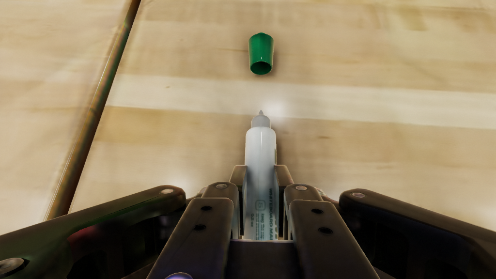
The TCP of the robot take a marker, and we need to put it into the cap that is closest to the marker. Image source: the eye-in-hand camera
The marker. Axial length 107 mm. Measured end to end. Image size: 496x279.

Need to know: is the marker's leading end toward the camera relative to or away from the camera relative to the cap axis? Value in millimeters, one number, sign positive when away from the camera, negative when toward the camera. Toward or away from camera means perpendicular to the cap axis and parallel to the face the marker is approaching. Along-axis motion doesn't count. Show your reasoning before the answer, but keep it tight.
Leading end at [261, 110], cap at [260, 68]
Gap along the axis ≈ 33.3 mm
Pushed straight in, it lands at [261, 66]
Its miss has a component of 1.9 px toward the camera
Scale that way ≈ 0.96 px/mm
Offset = 1.9 / 0.96 = 2.0 mm
So: -2.0
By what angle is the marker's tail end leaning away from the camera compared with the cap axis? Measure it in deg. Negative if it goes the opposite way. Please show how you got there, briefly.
If it were straight, the marker would be seen about 61° from end-on
It's seen about 58° from end-on
Its tail end leans 61 - 58 = 3° toward the camera, so its leading end points away from the camera
So: -3
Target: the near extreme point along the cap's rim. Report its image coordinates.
[260, 61]
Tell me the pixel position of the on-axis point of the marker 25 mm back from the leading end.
[260, 148]
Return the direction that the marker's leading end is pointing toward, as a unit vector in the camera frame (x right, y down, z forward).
[0.03, -0.91, 0.42]
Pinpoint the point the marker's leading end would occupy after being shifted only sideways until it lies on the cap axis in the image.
[260, 112]
